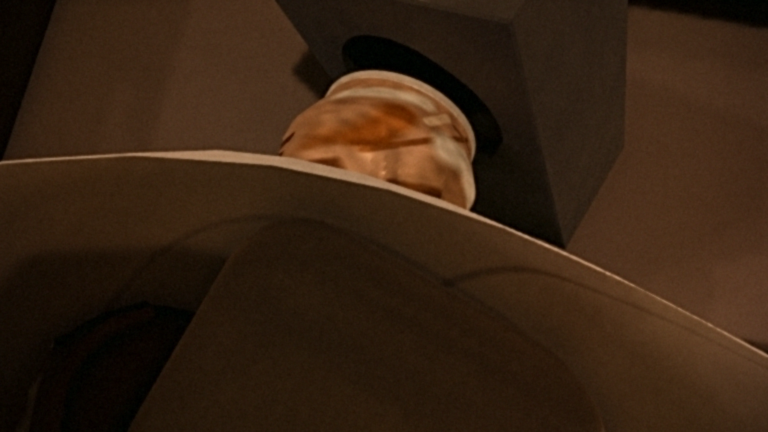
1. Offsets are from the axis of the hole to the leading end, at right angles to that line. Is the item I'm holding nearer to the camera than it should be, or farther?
It's nearer than it should be.
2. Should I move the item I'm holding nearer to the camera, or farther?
I should move it farther.
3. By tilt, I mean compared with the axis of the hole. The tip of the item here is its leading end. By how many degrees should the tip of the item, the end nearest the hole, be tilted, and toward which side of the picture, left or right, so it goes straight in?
8° to the right
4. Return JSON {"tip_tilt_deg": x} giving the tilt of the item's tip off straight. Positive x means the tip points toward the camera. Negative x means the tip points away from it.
{"tip_tilt_deg": -19}
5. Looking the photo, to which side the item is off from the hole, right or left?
Left
